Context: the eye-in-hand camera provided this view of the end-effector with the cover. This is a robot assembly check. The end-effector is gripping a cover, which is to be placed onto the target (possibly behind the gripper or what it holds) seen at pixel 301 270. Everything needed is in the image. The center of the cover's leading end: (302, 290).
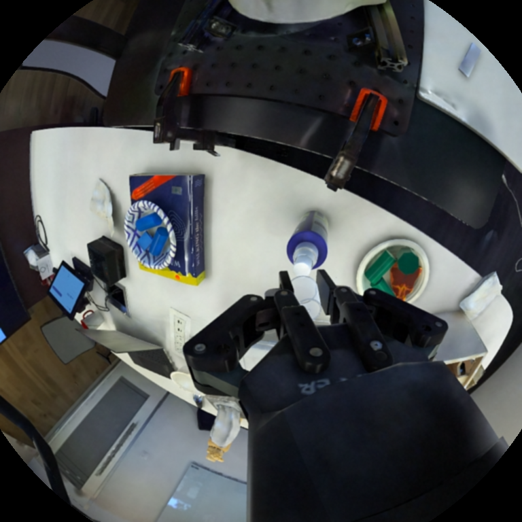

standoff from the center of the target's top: 39.8 mm
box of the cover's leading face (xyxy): [286, 275, 317, 303]
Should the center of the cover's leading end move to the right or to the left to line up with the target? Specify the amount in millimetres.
left, 4.9 mm
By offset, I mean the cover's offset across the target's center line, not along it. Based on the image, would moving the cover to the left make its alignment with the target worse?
No
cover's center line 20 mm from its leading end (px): (305, 302)
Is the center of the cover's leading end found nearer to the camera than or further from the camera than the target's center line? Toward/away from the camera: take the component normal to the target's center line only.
nearer
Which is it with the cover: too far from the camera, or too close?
Too close to the camera, 3.9 mm.
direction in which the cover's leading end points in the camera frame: [0.03, -0.33, 0.94]
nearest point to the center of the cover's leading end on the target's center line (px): (295, 292)
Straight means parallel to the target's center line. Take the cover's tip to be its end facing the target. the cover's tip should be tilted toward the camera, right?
yes
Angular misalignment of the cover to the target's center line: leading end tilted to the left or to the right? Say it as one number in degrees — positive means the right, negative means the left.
-14.2
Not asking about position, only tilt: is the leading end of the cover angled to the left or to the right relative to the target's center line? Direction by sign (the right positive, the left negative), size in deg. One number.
-14.2
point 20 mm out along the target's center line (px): (298, 280)
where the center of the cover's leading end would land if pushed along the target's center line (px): (307, 268)
